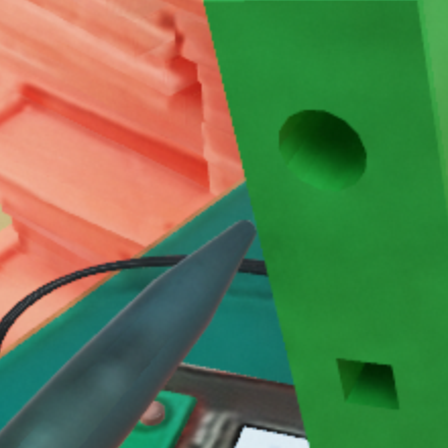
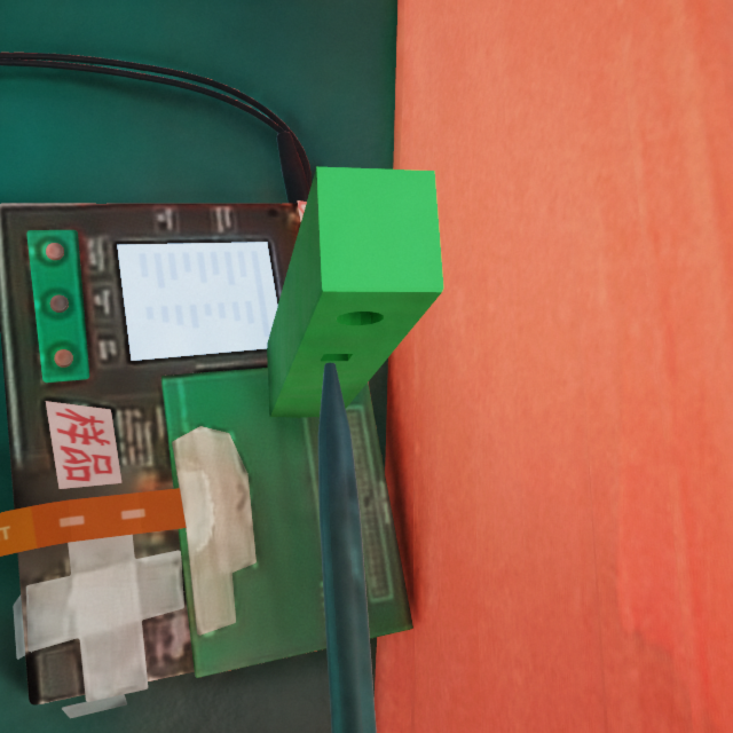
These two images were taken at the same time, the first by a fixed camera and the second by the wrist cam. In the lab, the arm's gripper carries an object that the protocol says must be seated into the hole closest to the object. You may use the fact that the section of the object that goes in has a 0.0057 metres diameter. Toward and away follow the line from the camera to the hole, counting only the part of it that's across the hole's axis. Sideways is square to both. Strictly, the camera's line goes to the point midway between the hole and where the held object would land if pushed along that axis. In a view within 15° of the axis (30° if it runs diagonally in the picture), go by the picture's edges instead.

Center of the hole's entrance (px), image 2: [359, 318]
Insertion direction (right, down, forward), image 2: [-0.05, -0.97, 0.23]
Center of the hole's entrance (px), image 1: [321, 150]
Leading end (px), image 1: [247, 227]
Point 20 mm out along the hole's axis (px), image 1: [225, 291]
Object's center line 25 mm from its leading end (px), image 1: [95, 401]
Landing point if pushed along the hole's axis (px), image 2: [328, 324]
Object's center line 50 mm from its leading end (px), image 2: [349, 671]
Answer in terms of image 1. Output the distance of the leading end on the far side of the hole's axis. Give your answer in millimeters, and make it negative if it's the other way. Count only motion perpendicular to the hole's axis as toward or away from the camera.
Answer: 6
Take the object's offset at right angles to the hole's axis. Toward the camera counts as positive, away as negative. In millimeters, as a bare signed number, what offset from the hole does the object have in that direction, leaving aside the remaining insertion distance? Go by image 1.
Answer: -6
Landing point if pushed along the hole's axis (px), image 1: [279, 183]
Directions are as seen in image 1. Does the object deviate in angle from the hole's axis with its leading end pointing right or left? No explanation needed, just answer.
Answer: Right
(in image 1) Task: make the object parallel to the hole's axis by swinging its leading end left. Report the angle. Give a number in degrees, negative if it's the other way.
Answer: 4
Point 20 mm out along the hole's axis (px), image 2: [365, 434]
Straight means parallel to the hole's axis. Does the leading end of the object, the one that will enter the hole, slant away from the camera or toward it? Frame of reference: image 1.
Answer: away
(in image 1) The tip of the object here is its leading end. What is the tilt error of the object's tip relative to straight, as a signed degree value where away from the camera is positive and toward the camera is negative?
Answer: +5°
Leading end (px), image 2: [329, 363]
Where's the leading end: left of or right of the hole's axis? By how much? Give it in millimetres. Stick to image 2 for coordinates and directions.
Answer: Left, 5 mm
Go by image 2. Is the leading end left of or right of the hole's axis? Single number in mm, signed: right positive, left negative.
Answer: -5
